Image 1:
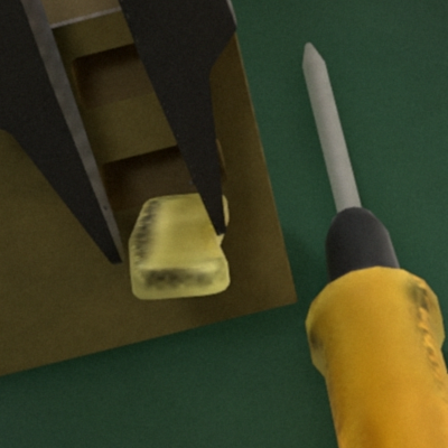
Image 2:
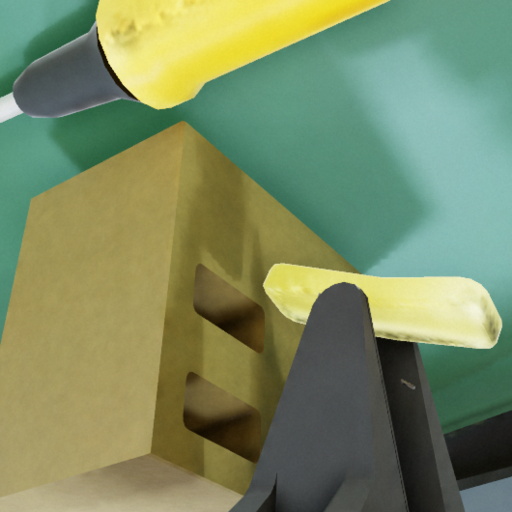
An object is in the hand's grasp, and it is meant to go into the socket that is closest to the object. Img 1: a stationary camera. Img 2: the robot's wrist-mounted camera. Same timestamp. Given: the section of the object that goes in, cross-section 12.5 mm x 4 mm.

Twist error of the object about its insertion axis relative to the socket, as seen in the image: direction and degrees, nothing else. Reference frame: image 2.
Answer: clockwise 6°

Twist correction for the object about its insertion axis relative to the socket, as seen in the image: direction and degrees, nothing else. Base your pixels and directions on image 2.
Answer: counterclockwise 6°

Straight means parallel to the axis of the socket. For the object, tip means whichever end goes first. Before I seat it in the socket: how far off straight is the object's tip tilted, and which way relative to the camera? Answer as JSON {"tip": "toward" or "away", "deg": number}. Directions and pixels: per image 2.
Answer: {"tip": "away", "deg": 9}

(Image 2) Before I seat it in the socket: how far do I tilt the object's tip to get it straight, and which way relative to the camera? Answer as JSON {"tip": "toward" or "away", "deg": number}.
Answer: {"tip": "toward", "deg": 9}

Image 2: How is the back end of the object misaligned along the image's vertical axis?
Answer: Tilted down

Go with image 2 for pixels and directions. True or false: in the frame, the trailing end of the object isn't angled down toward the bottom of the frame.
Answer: False

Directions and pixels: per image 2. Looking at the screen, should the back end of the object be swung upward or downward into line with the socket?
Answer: upward

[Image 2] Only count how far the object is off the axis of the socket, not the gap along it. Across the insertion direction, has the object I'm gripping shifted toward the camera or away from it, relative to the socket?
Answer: It has shifted toward the camera.

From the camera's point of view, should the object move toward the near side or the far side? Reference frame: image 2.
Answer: Toward the far side.

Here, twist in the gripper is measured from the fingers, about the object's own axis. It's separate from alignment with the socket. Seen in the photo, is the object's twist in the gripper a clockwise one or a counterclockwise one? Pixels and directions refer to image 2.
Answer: It's a clockwise twist.

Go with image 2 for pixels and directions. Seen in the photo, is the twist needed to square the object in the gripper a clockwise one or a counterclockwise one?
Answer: It's a counterclockwise twist.
